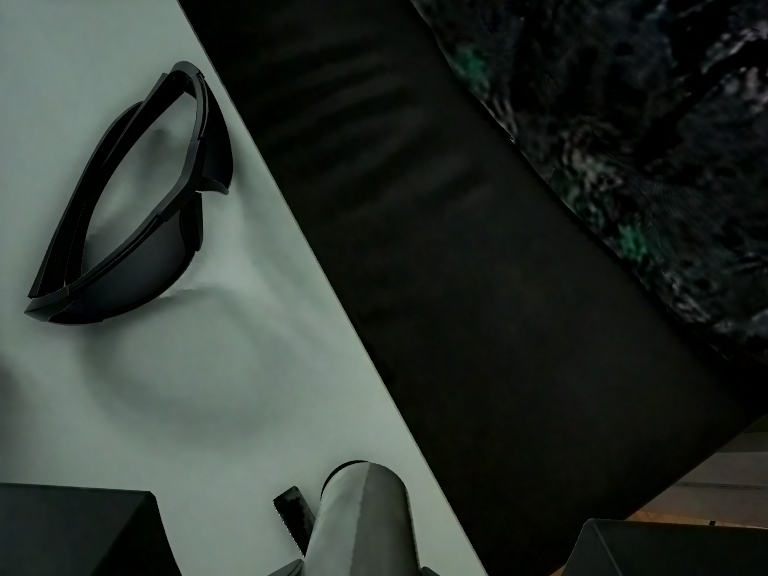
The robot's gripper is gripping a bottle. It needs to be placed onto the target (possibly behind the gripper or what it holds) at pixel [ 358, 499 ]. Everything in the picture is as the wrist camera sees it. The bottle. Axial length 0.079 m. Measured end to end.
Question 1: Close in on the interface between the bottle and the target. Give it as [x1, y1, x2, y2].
[280, 376, 480, 576]
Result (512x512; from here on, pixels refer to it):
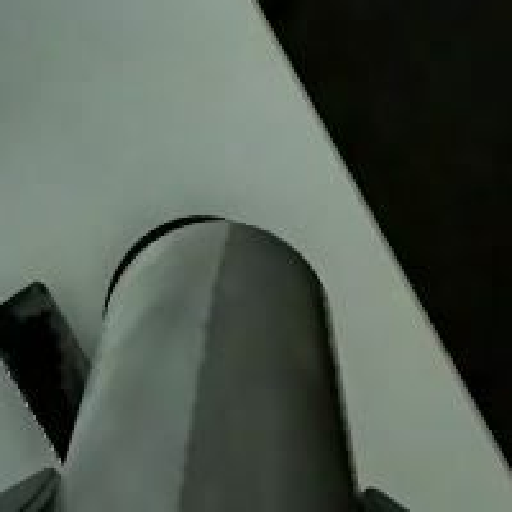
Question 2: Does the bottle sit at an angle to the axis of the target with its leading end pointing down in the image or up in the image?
Up
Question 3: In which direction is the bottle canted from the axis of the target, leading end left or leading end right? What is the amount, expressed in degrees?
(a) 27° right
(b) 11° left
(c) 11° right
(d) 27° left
c
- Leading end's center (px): (219, 336)
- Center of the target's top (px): (200, 317)
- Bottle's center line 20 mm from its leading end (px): (215, 404)
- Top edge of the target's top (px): (201, 214)
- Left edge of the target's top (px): (103, 318)
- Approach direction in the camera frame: [-0.21, 0.32, 0.92]
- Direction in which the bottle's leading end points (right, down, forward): [-0.01, 0.01, 1.00]
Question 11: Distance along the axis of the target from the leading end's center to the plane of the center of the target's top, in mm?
Can't tell exactly from nearly end-on: about 25 to 51 mm. A look from the side would help.
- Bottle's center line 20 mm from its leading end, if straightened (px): (247, 349)
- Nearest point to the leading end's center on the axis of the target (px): (252, 336)
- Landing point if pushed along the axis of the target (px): (172, 316)
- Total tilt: 22°
